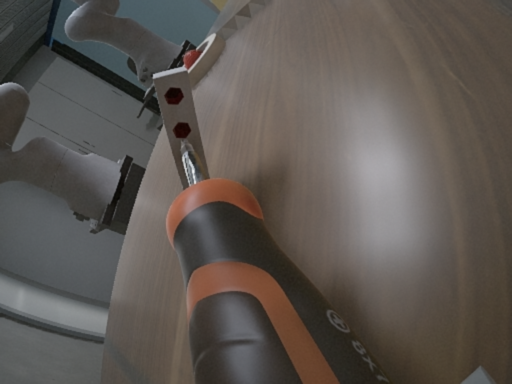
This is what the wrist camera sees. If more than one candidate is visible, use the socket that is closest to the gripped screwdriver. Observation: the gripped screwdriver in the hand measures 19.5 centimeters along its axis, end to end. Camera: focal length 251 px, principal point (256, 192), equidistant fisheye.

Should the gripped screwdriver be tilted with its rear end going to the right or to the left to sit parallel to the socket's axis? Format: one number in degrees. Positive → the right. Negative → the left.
-1

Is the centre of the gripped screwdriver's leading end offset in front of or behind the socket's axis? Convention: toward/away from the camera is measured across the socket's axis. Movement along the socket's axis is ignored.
Behind

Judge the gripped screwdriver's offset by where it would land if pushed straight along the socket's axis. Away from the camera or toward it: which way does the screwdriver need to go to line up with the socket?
toward

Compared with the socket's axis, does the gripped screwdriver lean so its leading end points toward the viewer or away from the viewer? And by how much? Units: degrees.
Away, 1°
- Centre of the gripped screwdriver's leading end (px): (184, 140)
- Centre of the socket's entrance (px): (182, 130)
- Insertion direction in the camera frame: [-0.36, -0.55, 0.75]
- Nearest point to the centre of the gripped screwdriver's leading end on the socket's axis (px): (182, 132)
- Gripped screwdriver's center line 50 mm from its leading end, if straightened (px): (198, 185)
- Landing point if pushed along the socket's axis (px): (183, 138)
